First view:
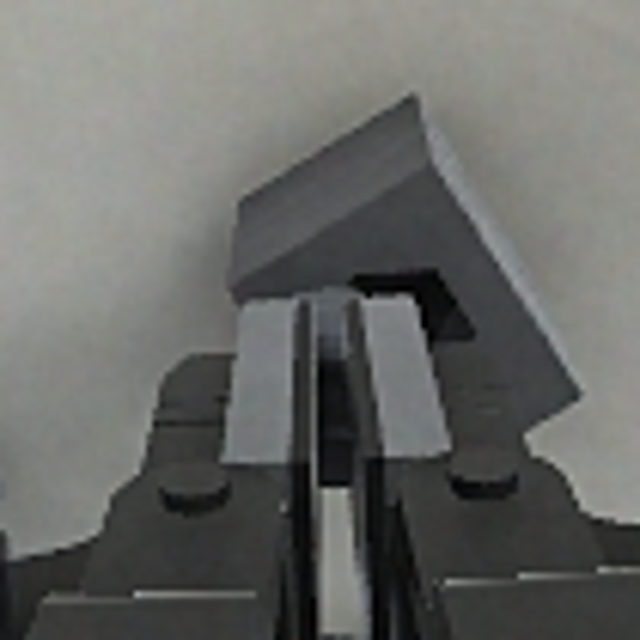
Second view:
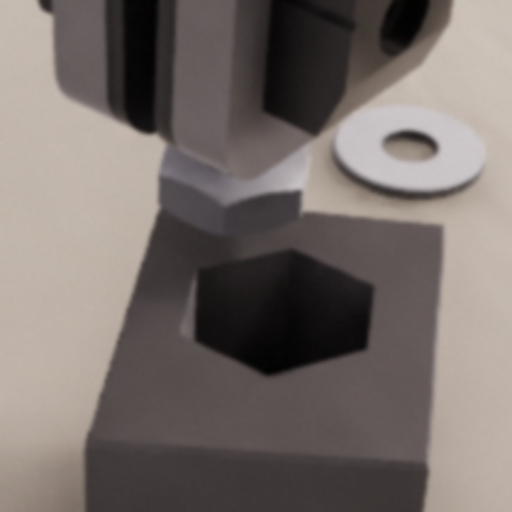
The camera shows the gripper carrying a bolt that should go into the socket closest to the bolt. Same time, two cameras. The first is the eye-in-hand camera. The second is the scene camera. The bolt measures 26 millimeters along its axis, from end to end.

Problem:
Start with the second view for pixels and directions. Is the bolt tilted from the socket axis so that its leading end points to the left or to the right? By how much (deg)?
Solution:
0.2° right

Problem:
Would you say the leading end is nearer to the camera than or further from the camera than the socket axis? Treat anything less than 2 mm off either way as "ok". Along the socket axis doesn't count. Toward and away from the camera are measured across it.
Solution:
further

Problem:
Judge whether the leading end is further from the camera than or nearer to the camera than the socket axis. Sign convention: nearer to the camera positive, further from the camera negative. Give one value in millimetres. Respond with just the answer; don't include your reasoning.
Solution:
-7

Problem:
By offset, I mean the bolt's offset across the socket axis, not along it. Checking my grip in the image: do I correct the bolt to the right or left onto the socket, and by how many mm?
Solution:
Right, 4 mm
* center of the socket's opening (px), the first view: (396, 337)
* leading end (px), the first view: (329, 342)
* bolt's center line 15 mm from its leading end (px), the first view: (332, 405)
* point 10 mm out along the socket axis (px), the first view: (401, 374)
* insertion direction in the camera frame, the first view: [-0.05, -0.24, 0.97]
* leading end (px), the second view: (235, 192)
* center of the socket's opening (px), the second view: (280, 309)
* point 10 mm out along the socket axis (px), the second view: (286, 217)
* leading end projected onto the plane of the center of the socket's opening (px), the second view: (232, 260)
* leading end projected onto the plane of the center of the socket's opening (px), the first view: (328, 316)
